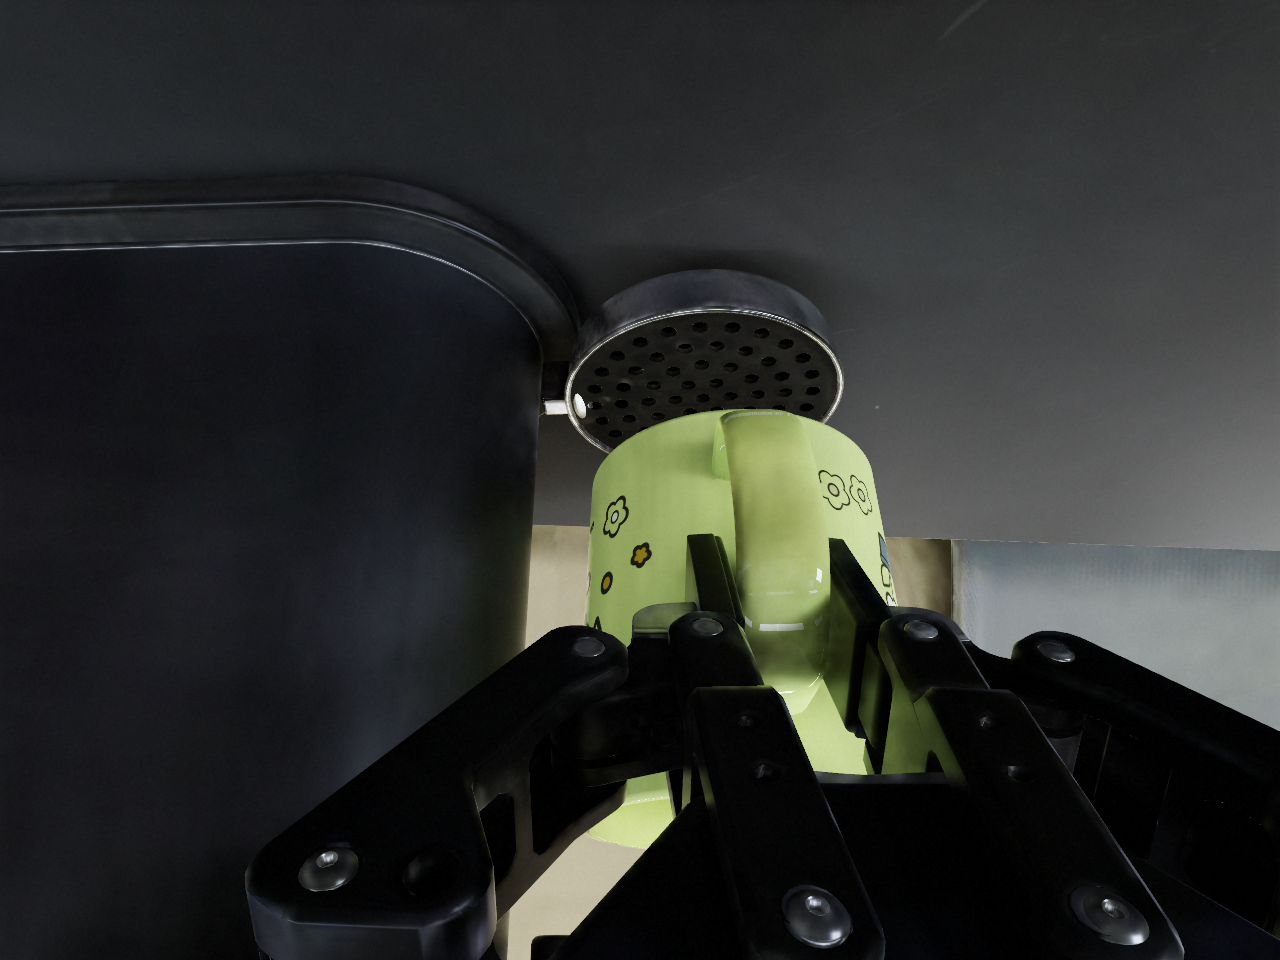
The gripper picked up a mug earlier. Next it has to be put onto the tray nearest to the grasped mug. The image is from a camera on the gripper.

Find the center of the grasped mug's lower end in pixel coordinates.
[730, 490]
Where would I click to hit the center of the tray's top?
[691, 402]
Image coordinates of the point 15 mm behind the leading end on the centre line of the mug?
[732, 534]
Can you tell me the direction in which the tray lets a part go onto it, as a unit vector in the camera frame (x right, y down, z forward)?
[-0.01, -0.88, 0.48]
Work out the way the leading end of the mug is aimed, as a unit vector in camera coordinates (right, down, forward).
[0.01, -0.84, 0.54]
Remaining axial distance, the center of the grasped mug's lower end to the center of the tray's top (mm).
33.3 mm
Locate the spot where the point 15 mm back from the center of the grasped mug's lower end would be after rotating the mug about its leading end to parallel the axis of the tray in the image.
[733, 535]
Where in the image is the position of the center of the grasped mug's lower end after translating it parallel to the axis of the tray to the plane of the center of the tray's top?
[723, 399]
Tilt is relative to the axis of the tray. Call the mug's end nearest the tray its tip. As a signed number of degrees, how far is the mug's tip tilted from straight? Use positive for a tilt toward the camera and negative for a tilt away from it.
-4°
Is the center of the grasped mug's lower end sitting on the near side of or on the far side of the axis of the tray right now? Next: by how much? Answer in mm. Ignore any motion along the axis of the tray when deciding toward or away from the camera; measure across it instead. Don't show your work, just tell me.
0.6 mm to the near side
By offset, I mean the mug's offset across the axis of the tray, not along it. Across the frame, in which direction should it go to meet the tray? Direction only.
left
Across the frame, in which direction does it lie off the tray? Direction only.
right
